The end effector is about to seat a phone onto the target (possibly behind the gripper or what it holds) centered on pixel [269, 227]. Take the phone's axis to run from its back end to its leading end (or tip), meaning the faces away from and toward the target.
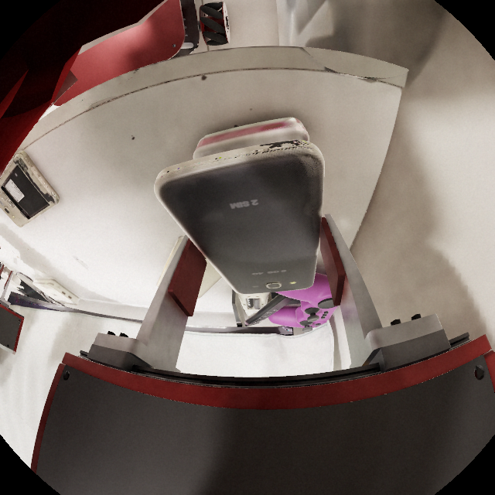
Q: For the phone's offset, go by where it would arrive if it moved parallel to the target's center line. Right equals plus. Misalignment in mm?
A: -6.7 mm
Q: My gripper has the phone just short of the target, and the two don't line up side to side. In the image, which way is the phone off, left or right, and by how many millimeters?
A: Left, 6.7 mm
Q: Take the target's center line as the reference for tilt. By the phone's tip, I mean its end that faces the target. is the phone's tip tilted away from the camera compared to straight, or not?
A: no
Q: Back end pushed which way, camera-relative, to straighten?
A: Toward the camera.
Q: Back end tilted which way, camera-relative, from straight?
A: Away from the camera.
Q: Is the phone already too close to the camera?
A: Yes
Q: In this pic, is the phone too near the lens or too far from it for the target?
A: Too near
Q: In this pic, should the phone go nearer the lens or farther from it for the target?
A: Farther
